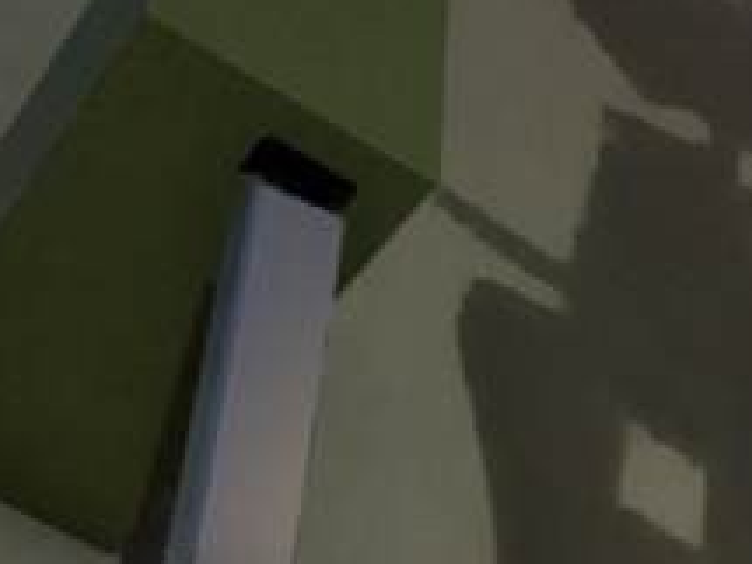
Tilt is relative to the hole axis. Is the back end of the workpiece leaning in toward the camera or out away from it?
away
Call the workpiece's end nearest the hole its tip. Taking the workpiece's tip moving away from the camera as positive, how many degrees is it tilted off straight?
-20°
